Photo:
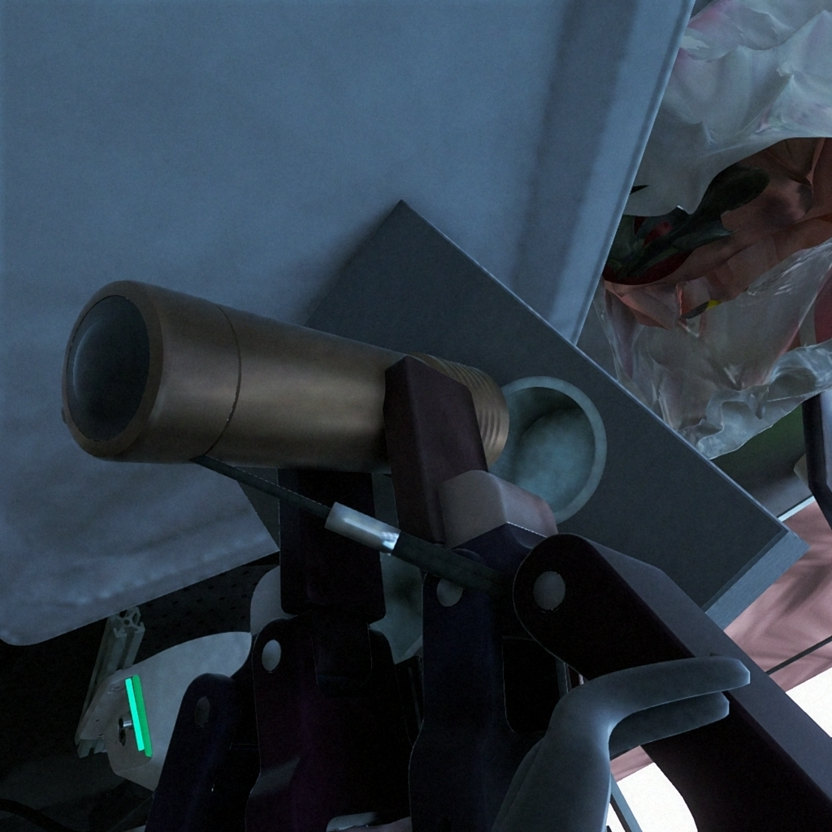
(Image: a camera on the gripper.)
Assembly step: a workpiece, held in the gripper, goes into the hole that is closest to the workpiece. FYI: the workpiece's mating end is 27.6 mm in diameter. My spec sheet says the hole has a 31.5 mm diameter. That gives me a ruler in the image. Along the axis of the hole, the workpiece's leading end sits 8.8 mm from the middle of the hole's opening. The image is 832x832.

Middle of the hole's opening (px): (530, 451)
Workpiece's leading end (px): (459, 423)
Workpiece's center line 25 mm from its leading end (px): (395, 413)
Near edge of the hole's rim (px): (589, 476)
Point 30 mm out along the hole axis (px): (468, 424)
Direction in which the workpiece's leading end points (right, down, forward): [0.58, 0.09, 0.81]
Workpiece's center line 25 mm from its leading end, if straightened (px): (400, 398)
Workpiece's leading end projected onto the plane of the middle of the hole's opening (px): (477, 431)
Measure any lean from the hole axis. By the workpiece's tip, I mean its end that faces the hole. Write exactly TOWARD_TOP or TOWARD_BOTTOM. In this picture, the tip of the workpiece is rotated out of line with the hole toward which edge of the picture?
TOWARD_TOP
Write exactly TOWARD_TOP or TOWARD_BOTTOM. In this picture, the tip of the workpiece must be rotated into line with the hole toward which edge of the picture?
TOWARD_BOTTOM
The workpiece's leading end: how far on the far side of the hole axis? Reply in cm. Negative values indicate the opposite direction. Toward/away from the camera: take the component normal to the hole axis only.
1.56
